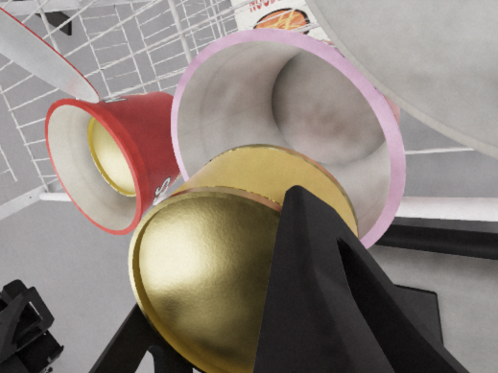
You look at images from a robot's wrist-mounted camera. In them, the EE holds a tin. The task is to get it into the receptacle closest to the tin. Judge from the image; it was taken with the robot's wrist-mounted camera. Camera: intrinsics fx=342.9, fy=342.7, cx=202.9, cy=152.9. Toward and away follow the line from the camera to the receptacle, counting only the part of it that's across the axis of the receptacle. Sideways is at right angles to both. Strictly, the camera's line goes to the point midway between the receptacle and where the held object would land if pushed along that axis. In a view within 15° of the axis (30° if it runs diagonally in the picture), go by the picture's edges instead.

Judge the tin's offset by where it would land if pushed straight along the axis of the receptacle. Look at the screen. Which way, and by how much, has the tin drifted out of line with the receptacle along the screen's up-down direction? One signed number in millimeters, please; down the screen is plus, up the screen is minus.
+17.8 mm
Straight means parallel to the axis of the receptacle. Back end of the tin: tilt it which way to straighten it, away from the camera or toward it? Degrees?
Away from the camera, 14°
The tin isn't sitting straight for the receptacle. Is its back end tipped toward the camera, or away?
Toward
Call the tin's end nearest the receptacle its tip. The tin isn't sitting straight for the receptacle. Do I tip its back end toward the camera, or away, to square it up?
Away
